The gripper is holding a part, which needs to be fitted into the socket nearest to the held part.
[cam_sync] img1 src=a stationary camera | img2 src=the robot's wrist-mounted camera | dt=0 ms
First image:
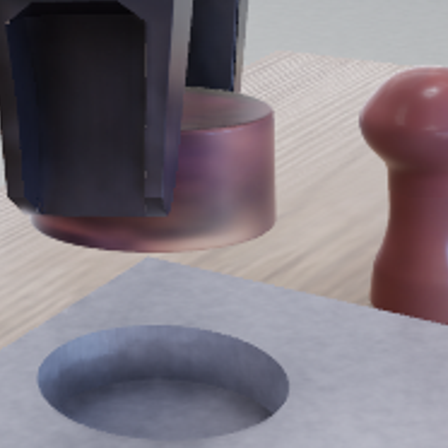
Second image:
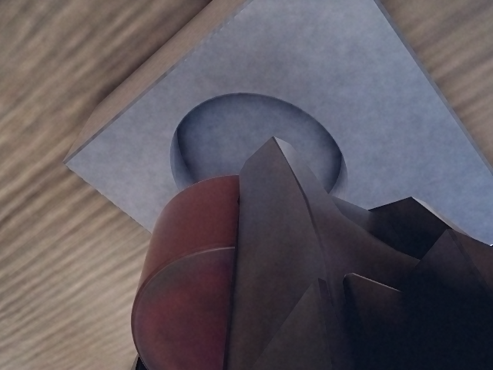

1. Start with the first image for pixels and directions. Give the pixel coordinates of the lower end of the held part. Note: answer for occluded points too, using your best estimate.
(150, 220)

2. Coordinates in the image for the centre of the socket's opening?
(161, 378)

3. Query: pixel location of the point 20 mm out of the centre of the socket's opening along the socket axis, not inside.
(154, 266)

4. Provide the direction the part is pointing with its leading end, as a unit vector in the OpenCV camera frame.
[0.03, 0.96, 0.27]

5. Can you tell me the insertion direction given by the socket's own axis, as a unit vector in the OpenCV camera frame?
[0.06, 0.93, 0.36]

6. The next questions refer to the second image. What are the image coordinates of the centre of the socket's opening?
(260, 177)

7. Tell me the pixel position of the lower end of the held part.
(259, 267)

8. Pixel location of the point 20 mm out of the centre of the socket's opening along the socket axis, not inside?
(259, 238)

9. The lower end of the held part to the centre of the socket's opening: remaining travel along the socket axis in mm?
27.7 mm

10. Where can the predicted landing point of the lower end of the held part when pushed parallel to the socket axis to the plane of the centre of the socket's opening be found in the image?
(259, 176)

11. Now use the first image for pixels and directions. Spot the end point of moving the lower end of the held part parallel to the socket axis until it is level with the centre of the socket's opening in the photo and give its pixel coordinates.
(160, 377)

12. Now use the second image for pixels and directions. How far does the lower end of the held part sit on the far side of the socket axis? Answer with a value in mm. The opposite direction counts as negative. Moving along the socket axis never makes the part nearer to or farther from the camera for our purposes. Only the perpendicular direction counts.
-0.2

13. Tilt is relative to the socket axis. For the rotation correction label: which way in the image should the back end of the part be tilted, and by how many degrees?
Left, 3°

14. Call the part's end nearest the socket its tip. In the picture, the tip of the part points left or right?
left

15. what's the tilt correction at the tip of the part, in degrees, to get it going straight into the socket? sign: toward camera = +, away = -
+5°

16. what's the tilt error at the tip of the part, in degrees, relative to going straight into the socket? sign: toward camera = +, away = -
-5°
